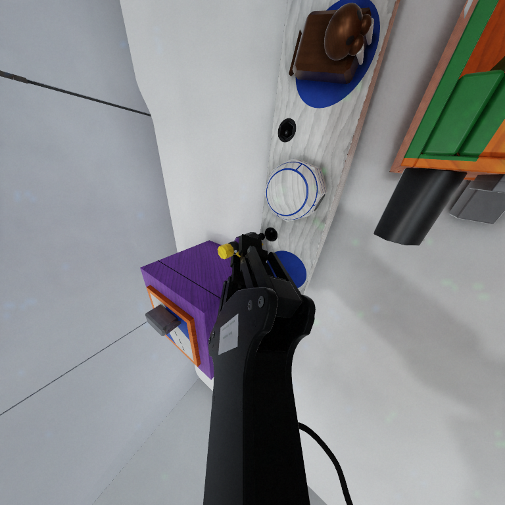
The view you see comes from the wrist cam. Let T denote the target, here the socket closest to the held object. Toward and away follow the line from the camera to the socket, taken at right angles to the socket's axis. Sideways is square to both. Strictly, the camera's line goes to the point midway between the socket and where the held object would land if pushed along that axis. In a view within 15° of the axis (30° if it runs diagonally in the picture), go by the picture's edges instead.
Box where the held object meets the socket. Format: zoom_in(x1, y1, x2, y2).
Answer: zoom_in(210, 190, 310, 290)
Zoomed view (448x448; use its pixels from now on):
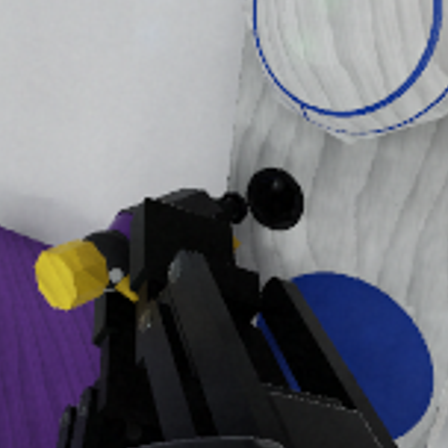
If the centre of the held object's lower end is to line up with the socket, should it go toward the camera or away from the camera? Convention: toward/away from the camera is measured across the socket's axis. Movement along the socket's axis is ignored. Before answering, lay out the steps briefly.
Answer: Leading end at (239, 205), socket at (274, 199)
Gap along the axis ≈ 1.3 mm
Pushed straight in, it lands at (242, 203)
Its miss has a component of 30.0 px away from the camera
Scale that way ≈ 3.88 px/mm
Offset = 30.0 / 3.88 = 7.7 mm
So: Toward
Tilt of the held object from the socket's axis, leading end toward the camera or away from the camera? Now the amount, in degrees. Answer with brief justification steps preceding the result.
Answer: Leading end at (239, 205)
50 mm back along its center line: (61, 278)
If it were straight, that would be at (86, 289)
The difference has a component of 17.8 px away from the camera
At about 3.89 px/mm, that's 17.8 / 3.89 = 4.6 mm
Its back end leans asin(4.6 / 50) = 5° that way, so its leading end points toward the camera
So: 5 degrees toward
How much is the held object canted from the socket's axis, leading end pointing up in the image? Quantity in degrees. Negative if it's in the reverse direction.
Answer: -4
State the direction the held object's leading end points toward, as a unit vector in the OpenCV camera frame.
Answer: [0.65, -0.32, 0.69]
